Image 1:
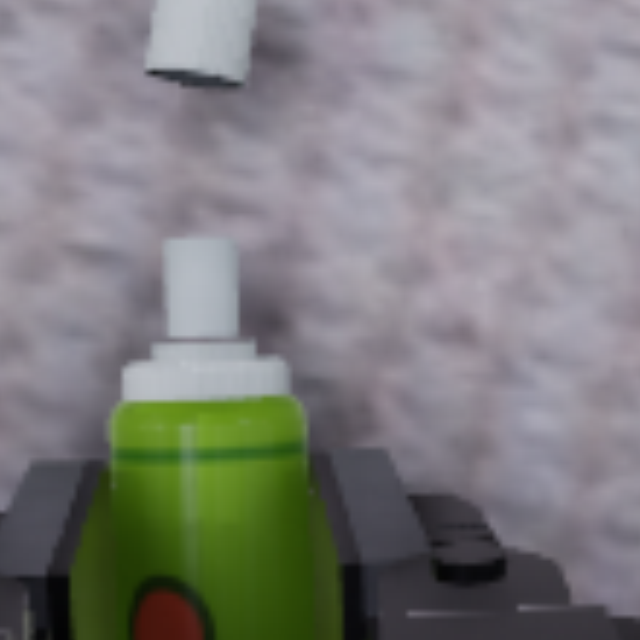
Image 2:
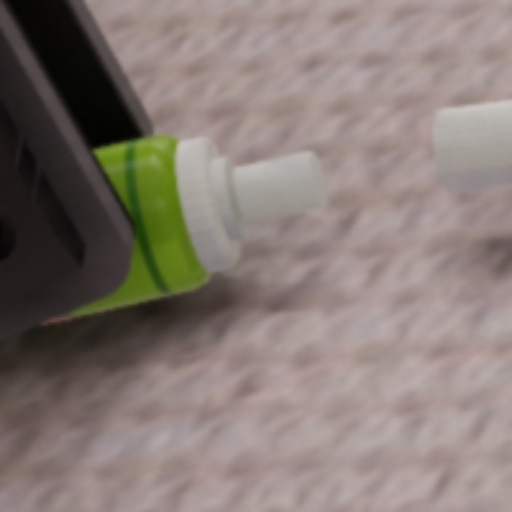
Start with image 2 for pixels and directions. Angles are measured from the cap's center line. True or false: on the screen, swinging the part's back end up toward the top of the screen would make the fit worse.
False
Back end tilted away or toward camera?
toward
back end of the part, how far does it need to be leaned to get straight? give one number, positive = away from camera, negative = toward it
+9°
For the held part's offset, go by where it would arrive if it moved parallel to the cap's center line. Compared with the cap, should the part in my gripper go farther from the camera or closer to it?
It should go farther from the camera.
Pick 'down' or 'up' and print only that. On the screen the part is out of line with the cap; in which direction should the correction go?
up
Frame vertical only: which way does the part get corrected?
Toward the top
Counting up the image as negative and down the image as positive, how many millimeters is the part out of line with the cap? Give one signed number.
+1.3 mm
